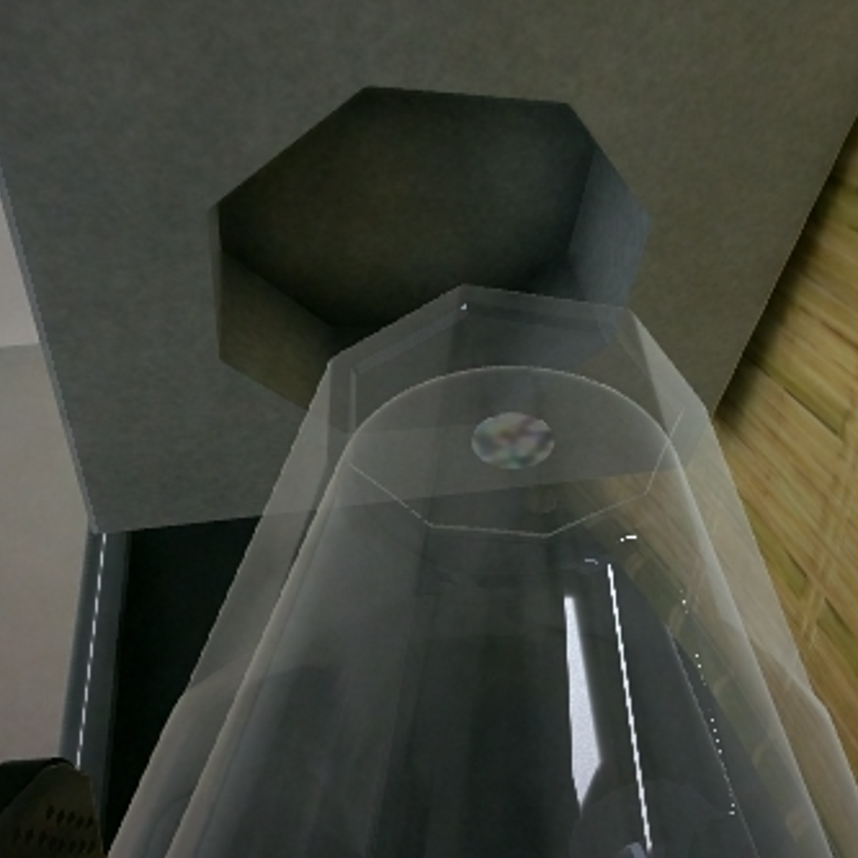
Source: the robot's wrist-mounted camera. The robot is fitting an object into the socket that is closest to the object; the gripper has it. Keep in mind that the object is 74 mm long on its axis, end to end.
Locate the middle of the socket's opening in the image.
x=443, y=288
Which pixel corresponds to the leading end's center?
x=513, y=433
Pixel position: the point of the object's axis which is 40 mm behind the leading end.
x=508, y=755
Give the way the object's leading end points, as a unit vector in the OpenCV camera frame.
[-0.07, -0.66, 0.75]
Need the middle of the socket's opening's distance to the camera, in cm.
11.1 cm
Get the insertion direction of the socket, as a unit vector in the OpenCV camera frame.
[-0.31, -0.67, 0.67]
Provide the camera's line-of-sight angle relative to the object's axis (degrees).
48 degrees
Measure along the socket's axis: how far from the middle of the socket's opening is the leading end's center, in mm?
19.5 mm
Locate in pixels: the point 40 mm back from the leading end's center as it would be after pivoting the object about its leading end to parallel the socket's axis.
x=612, y=745
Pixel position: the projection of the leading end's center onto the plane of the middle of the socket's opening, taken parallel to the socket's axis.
x=481, y=333
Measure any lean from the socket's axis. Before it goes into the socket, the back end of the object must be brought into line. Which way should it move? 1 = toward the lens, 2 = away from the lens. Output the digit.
2
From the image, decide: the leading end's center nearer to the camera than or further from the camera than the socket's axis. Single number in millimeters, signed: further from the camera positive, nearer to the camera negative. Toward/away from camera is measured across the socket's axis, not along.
+10.2
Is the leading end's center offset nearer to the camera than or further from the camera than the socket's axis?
Further
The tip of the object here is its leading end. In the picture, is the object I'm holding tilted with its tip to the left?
No
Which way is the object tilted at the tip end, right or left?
Right
